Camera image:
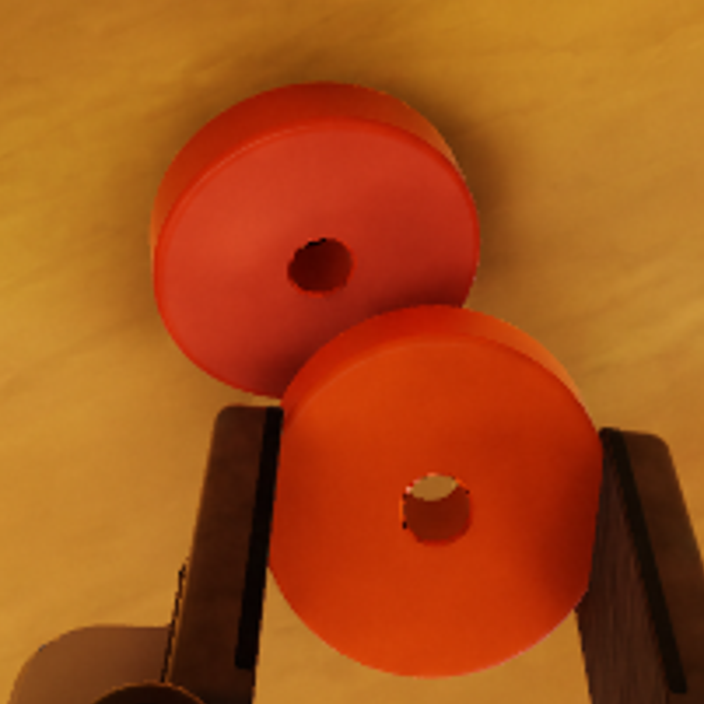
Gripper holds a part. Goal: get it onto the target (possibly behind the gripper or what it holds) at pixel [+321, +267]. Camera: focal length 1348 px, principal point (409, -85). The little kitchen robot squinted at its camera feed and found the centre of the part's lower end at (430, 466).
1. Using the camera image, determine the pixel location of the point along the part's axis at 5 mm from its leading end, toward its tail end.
(433, 488)
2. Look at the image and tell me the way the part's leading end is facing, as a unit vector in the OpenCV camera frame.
[-0.05, -0.05, 1.00]
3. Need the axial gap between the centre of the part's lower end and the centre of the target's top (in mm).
10.2 mm
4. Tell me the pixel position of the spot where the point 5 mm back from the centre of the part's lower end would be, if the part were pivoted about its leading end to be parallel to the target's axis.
(441, 500)
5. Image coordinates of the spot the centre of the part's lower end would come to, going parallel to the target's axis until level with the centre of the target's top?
(411, 403)
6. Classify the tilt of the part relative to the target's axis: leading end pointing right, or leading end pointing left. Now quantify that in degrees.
right, 5°
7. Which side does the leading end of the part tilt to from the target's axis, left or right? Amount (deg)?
right, 5°
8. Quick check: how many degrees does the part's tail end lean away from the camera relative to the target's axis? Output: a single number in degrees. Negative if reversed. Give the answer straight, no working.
-19
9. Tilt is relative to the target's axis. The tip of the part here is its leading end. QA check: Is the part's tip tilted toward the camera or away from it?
The tip is tilted 19° away from the camera.
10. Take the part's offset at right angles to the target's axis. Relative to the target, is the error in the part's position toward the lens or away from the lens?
Away from the lens
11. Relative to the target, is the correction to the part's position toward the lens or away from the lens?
Toward the lens
